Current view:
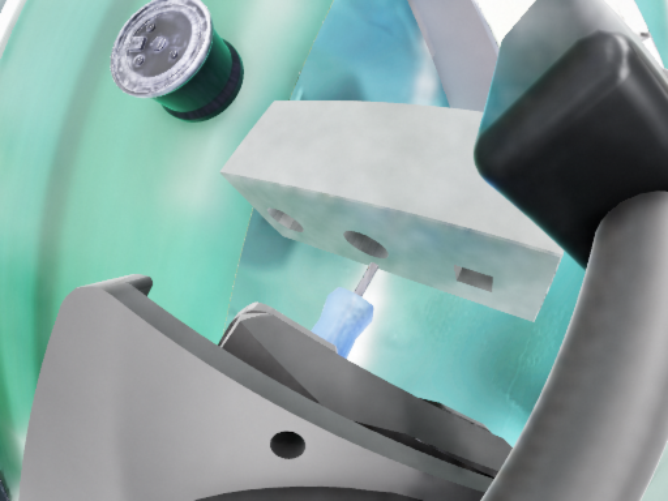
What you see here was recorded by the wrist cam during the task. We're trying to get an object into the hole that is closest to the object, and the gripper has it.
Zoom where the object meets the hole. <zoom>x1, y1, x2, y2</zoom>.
<zoom>310, 200, 470, 360</zoom>
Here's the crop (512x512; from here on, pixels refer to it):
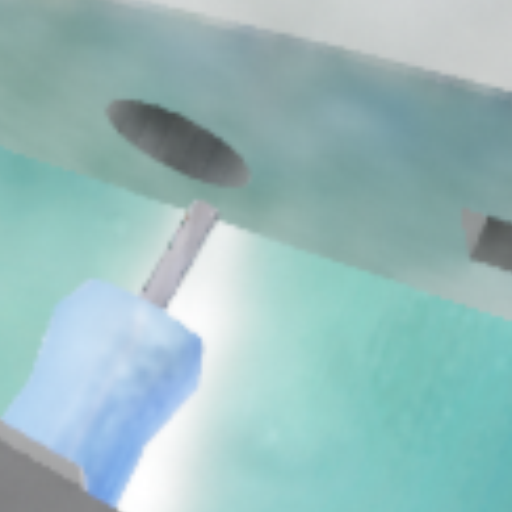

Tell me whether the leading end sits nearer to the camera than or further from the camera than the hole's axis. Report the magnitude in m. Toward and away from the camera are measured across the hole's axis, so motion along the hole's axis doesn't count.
0.0016 m nearer

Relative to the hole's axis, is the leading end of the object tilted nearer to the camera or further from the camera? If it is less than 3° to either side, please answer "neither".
neither

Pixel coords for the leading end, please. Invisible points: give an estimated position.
(207, 207)

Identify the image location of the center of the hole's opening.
(177, 144)

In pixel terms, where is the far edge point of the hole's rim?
(168, 167)

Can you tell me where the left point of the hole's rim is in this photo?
(105, 108)

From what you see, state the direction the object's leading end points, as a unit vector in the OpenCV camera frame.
[0.50, -0.83, 0.25]

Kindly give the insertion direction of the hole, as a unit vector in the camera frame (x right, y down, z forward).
[0.47, -0.84, 0.27]

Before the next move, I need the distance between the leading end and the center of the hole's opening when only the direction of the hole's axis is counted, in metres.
0.0064

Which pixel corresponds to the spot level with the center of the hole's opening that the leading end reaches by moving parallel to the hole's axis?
(228, 166)

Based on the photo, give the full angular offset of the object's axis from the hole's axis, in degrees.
2.5
